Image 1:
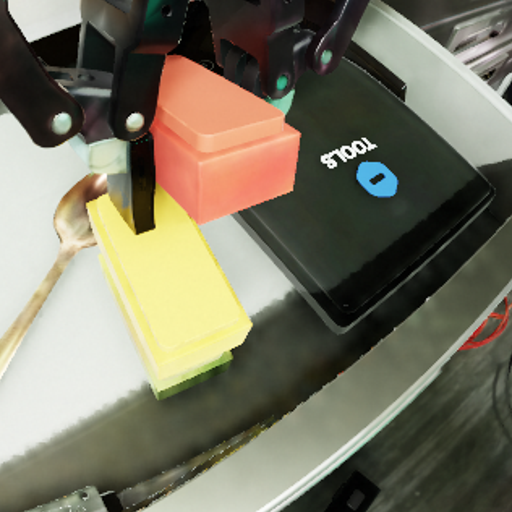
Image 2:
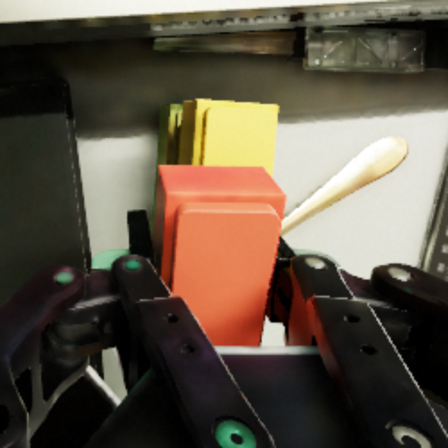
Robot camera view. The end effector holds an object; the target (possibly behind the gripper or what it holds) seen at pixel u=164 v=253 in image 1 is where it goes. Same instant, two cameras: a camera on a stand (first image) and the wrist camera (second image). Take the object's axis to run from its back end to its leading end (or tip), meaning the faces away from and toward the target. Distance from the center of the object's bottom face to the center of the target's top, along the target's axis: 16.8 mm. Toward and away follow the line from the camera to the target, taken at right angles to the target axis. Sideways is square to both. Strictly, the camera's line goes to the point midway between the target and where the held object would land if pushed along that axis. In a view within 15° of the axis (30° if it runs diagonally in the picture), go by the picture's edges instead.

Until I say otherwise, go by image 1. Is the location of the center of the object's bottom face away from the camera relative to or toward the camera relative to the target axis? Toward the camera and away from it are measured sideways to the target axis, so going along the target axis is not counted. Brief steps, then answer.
Image 1: leading end at (189,156), target at (164,253)
Image 2: leading end at (201,253), target at (237,187)
Let g be the gap along the axis, d the offset away from image 1's camera, and s the offset to the right in image 1
s ≈ 5.9 mm
In image 1 it looks 30.8 mm out along the axis: 0.48 g + 0.88 d - 0.04 s = 30.8
In image 2 it looks 24.3 mm across the axis (down is positive): 0.98 d - 0.21 s = 24.3
Solving: g = 16.9 mm, d = 26.1 mm
=> Away
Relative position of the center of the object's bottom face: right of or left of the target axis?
Right
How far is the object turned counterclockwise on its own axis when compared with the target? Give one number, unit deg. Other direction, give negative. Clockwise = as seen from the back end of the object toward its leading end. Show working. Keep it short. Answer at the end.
Across its leading end, its midline runs from (143,169) to (230,143)
Matched to the target, that would run from (142,168) to (232,145)
So it's rolled about 4° counterclockwise
=> +4
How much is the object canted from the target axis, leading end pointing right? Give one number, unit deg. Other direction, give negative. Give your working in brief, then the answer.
Leading end at (189,156)
20 mm back along its center line: (188,98)
If it were straight, that would be at (193,110)
The difference has a component of 4.7 px left
At about 3.47 px/mm, that's 4.7 / 3.47 = 1.4 mm
Its back end leans asin(1.4 / 20) = 4° that way, so its leading end points right
=> +4
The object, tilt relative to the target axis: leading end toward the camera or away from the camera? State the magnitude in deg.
19° toward
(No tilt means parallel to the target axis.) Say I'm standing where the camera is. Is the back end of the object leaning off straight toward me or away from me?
Away
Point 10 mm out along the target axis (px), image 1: (164,236)
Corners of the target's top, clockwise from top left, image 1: (92,197), (165,172), (246,316), (162,352)
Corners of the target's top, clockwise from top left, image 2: (207,105), (279,110), (266,267), (194,265)
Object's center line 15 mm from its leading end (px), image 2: (211,283)
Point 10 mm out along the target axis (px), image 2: (248,191)
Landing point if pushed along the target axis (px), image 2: (186,240)
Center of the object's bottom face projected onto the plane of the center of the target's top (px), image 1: (186,187)
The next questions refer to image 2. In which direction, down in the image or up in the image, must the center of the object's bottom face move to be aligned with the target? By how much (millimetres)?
26.0 mm up
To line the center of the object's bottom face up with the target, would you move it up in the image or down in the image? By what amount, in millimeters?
26.0 mm up
